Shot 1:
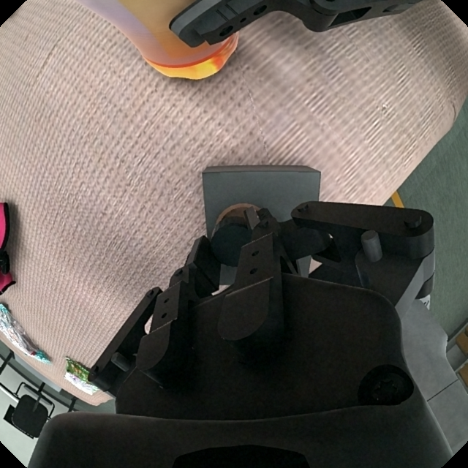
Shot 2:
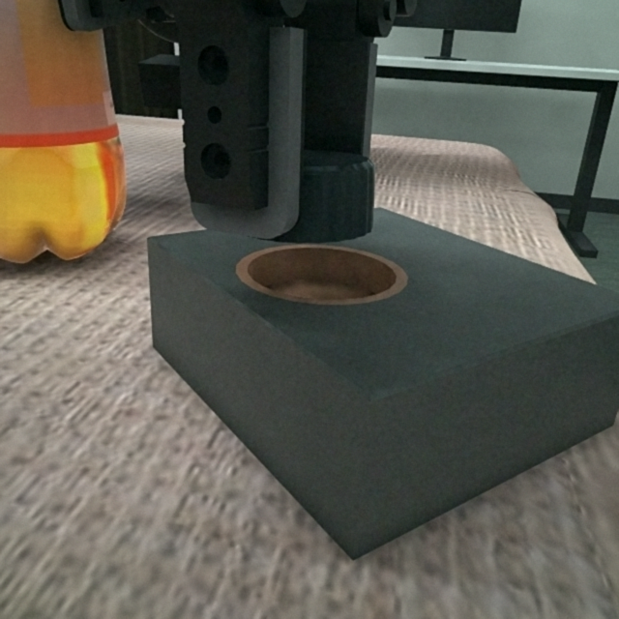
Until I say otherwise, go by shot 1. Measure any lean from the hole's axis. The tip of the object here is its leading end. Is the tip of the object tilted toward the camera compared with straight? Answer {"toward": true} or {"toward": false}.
{"toward": false}
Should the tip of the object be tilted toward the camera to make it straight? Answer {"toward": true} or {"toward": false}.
{"toward": true}
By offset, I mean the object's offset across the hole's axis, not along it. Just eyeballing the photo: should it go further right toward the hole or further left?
It should go further right.
